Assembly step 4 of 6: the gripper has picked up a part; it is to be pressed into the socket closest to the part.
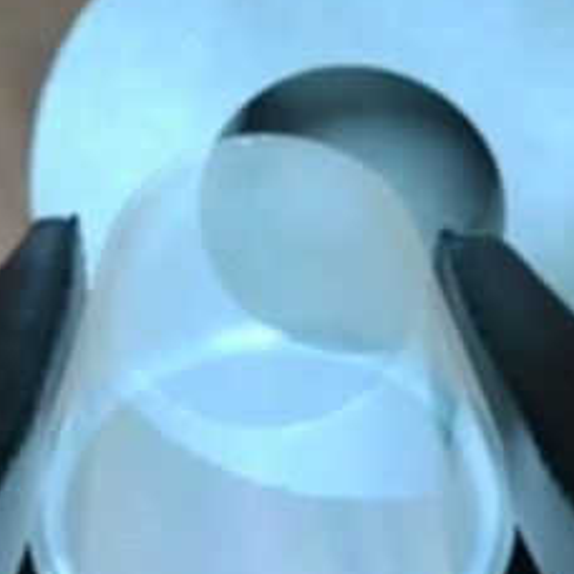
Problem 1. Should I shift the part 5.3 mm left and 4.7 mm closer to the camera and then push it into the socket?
No. That move goes the wrong way. Tilt the part's tail end 9 degrees left and 4 degrees farther from the camera, pivoting on its leading end. Shift the part 5.3 mm right and 4.7 mm closer to the camera. Then slide it straight in.
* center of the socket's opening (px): (350,215)
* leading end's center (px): (264,291)
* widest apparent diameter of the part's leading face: 329 px
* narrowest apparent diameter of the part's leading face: 299 px
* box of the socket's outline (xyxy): [198, 64, 506, 354]
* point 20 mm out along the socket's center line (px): (328,292)
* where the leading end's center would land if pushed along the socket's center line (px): (286,238)
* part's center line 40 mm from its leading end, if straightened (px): (160,532)
